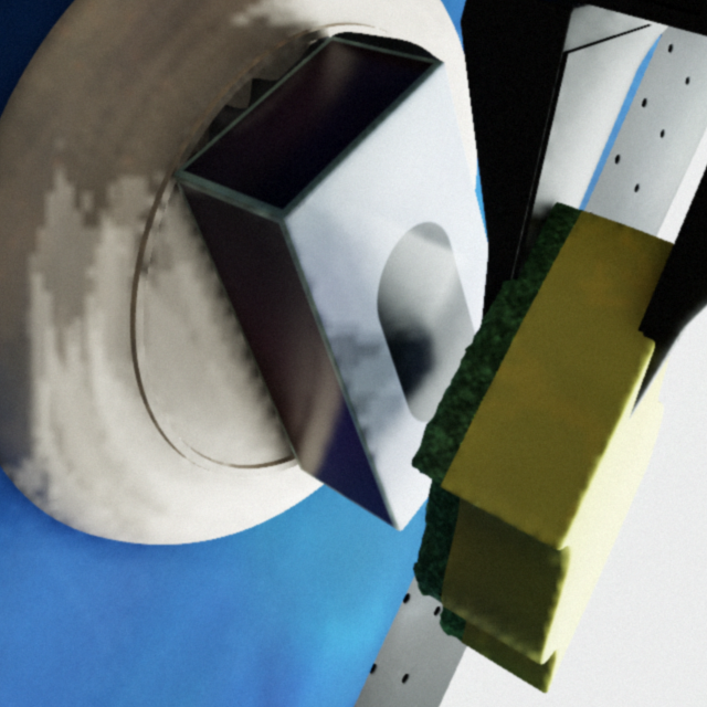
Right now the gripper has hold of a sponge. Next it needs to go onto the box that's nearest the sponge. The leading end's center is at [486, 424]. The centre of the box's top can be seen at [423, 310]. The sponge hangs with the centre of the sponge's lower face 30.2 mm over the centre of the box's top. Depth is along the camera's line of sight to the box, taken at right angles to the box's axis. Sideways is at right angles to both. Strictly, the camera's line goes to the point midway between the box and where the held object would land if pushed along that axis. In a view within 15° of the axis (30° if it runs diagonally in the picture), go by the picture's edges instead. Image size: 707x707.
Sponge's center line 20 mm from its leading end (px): [571, 466]
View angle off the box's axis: 59°
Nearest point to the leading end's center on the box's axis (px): [526, 356]
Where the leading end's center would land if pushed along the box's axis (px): [383, 372]

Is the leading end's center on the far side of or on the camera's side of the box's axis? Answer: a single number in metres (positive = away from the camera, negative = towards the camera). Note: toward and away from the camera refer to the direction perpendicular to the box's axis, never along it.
-0.0059

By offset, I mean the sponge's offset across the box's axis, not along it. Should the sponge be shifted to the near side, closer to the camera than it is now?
No

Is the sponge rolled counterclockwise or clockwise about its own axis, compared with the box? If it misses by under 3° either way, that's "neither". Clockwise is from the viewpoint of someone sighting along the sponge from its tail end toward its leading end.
Counterclockwise

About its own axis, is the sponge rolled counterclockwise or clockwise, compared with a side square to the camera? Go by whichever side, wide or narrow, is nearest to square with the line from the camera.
Clockwise

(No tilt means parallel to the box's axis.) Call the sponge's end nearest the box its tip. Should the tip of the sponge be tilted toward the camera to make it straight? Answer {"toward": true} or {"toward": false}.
{"toward": false}
